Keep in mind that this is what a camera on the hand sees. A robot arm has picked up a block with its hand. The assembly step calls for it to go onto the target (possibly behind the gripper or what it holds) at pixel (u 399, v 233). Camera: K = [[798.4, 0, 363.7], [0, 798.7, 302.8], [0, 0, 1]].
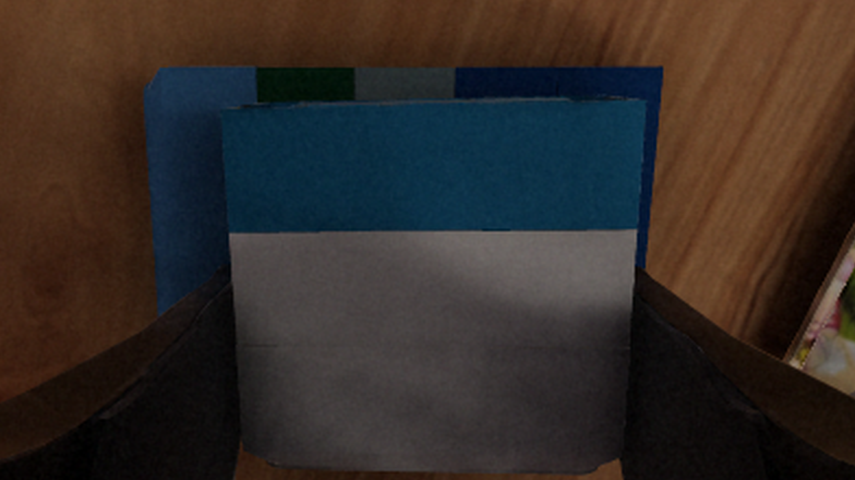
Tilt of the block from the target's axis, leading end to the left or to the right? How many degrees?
0 deg
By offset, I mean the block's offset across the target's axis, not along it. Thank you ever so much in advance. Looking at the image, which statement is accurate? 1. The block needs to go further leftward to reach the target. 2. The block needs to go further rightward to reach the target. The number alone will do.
1
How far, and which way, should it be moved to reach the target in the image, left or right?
6.3 mm left
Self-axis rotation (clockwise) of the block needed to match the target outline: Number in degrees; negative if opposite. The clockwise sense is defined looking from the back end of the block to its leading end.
+1
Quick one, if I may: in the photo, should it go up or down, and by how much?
Up, 3.5 mm
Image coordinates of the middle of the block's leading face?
(430, 253)
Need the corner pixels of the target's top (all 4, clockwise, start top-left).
(150, 65), (665, 64), (635, 392), (171, 377)
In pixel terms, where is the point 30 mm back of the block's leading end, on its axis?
(428, 293)
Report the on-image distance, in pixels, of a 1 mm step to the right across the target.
5.0
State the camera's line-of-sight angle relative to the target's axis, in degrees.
10 deg
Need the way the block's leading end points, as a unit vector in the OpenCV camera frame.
[0.09, -0.28, 0.96]
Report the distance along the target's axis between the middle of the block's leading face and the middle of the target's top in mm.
Can't tell exactly when looking along the axis: roughly 0 to 7 mm. A side view would help.
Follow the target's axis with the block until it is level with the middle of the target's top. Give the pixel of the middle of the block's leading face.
(430, 251)
